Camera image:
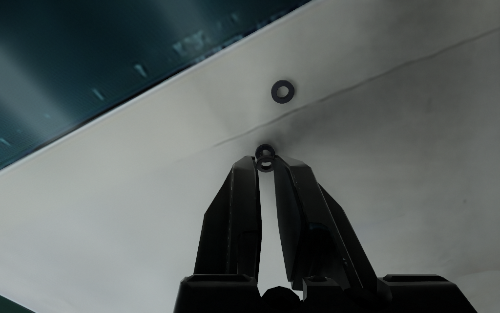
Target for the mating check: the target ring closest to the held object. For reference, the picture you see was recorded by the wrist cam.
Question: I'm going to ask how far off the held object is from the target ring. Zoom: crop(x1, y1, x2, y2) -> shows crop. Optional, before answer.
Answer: crop(200, 130, 300, 230)
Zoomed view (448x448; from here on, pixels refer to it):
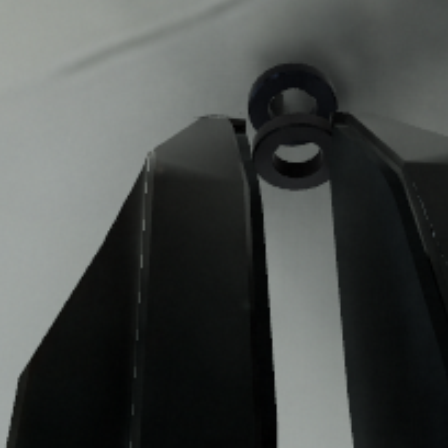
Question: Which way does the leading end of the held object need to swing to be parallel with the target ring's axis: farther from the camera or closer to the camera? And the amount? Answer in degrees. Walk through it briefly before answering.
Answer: Leading end at (296, 145)
10 mm back along its center line: (303, 215)
If it were straight, that would be at (303, 203)
The difference has a component of 12.6 px farther from the camera
At about 8.29 px/mm, that's 12.6 / 8.29 = 1.5 mm
Its tail end leans asin(1.5 / 10) = 9° that way, so its leading end points closer to the camera
Final answer: Farther, 9°
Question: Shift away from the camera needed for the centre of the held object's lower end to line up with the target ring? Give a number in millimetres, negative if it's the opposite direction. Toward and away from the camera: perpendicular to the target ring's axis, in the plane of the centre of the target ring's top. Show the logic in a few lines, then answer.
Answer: Leading end at (296, 145), target ring at (292, 110)
Gap along the axis ≈ 3.5 mm
Pushed straight on, it lands at (294, 126)
Its miss has a component of 16.5 px farther from the camera
Scale that way ≈ 7.95 px/mm
Offset = 16.5 / 7.95 = 2.1 mm
Final answer: -2.1
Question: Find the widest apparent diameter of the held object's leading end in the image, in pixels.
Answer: 91 px
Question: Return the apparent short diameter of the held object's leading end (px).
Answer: 67 px
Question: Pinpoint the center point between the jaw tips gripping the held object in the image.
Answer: (296, 134)
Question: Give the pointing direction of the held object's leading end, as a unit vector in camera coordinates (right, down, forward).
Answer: [-0.01, -0.66, 0.75]
